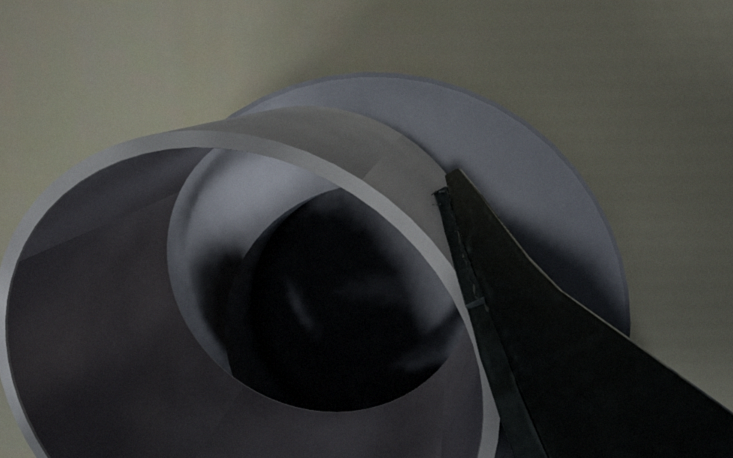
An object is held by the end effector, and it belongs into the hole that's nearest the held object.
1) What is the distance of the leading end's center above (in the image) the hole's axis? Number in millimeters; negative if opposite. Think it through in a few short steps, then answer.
Leading end at x=313, y=276, hole at x=372, y=333
Gap along the axis ≈ 15.1 mm
Pushed straight in, it lands at x=320, y=265
Its miss has a component of 67.8 px toward the top of the picture
Scale that way ≈ 3.62 px/mm
Offset = 67.8 / 3.62 = 18.7 mm
Final answer: +18.7
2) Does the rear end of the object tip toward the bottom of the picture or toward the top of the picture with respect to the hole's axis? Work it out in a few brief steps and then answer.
Leading end at x=313, y=276
30 mm back along its center line: x=269, y=338
If it were straight, that would be at x=292, y=308
The difference has a component of 30.9 px toward the bottom of the picture
At about 5.33 px/mm, that's 30.9 / 5.33 = 5.8 mm
Its rear end leans asin(5.8 / 30) = 11° that way, so its leading end points toward the top of the picture
Final answer: down
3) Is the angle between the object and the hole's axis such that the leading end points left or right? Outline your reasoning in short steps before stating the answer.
Leading end at x=313, y=276
30 mm back along its center line: x=269, y=338
If it were straight, that would be at x=292, y=308
The difference has a component of 24.6 px left
At about 5.42 px/mm, that's 24.6 / 5.42 = 4.5 mm
Its rear end leans asin(4.5 / 30) = 9° that way, so its leading end points right
Final answer: right
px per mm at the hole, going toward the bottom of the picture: 3.6
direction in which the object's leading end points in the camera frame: [0.17, -0.28, 0.95]
